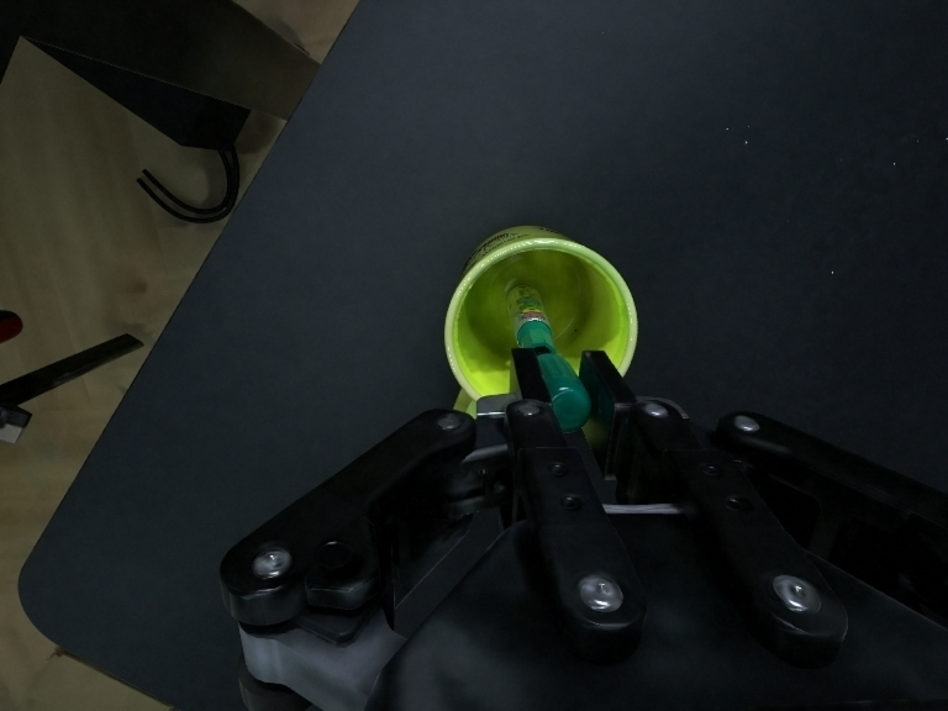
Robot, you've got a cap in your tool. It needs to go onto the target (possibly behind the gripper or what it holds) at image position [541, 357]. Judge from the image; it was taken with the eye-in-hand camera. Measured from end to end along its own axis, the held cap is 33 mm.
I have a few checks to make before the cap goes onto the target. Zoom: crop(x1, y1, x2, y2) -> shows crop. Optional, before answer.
crop(460, 270, 650, 460)
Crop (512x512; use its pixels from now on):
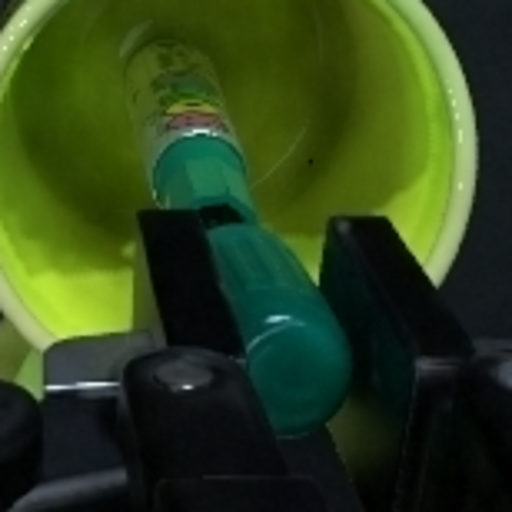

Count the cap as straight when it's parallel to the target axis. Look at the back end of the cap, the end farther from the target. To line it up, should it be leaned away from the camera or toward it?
Away

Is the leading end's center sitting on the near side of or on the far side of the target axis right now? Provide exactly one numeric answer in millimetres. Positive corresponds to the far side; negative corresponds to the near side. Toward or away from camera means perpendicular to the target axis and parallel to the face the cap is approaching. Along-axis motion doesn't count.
-4.5

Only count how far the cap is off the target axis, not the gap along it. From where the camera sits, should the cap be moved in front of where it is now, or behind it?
behind

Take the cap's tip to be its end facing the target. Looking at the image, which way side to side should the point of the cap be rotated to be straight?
Right

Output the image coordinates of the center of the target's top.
(217, 235)

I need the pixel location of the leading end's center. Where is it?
(234, 292)

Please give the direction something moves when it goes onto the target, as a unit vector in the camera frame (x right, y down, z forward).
[0.02, -0.30, 0.95]

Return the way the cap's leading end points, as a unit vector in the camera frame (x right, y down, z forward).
[-0.03, -0.22, 0.97]

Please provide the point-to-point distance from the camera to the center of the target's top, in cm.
21.9 cm

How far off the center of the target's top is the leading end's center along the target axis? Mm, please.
36.6 mm

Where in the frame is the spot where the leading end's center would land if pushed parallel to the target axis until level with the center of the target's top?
(207, 207)

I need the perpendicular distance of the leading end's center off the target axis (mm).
4.5 mm
